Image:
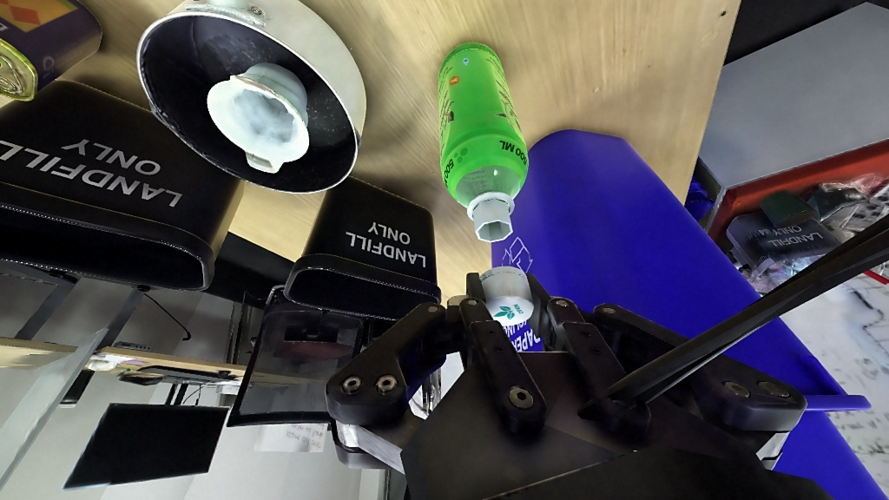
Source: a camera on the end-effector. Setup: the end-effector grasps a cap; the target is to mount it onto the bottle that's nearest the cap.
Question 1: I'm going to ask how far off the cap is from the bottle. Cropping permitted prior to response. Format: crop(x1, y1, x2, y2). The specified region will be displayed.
crop(430, 210, 570, 350)
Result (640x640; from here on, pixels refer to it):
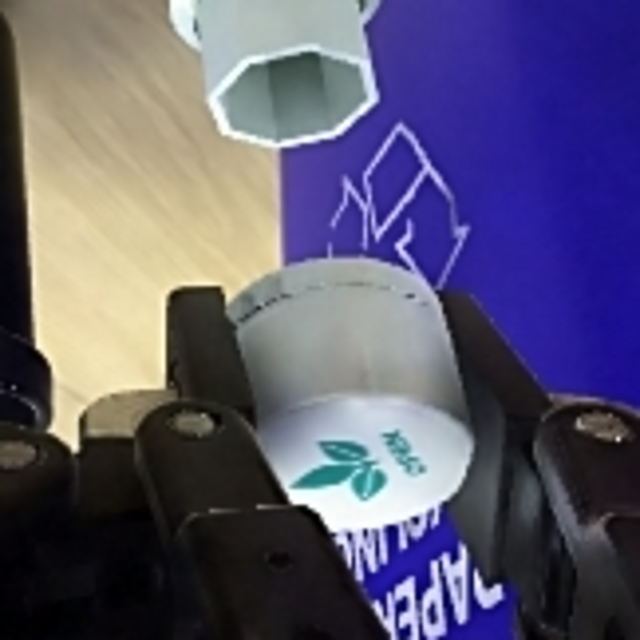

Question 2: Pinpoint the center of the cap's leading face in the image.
[326, 331]

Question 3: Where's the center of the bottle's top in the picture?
[292, 99]

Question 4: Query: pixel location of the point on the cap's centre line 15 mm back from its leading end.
[343, 428]

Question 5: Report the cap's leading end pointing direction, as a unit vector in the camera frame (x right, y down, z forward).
[0.01, -0.70, 0.72]

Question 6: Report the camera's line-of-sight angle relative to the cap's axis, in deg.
52

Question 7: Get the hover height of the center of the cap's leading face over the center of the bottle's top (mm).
33.4

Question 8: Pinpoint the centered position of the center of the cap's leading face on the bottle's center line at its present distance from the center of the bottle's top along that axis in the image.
[326, 311]

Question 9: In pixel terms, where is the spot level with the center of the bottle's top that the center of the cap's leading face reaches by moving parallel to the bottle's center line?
[294, 123]

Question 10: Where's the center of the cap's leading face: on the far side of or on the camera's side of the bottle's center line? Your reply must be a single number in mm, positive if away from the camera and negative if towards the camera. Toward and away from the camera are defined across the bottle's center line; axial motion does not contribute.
5.9

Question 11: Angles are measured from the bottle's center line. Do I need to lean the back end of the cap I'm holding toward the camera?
No.

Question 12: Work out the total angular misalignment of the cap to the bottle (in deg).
13
